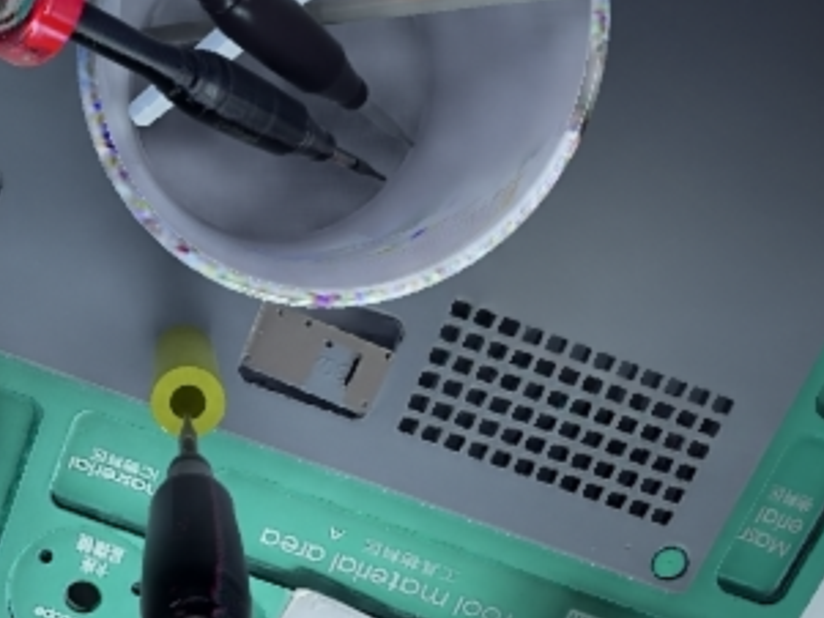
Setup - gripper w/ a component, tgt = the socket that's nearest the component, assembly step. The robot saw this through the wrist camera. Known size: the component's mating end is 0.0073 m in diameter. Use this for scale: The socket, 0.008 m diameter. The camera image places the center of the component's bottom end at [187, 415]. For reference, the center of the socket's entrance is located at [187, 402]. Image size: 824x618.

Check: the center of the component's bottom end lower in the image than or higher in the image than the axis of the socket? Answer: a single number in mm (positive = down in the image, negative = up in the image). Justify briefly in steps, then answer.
Leading end at [187, 415], socket at [187, 402]
Gap along the axis ≈ 15.7 mm
Pushed straight in, it lands at [185, 395]
Its miss has a component of 7.5 px up in the image
Scale that way ≈ 4.44 px/mm
Offset = 7.5 / 4.44 = 1.7 mm
Answer: -1.7
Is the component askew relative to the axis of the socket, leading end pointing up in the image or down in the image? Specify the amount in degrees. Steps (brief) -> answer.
Leading end at [187, 415]
50 mm back along its center line: [191, 507]
If it were straight, that would be at [193, 510]
The difference has a component of 3.6 px up in the image
At about 6.51 px/mm, that's 3.6 / 6.51 = 0.6 mm
Its back end leans asin(0.6 / 50) = 1° that way, so its leading end points down in the image
Answer: Down, 1 degree
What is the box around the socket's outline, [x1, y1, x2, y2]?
[169, 384, 206, 420]
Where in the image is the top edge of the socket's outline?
[188, 384]
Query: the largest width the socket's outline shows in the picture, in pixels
37 px
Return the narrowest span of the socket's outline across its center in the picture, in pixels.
35 px
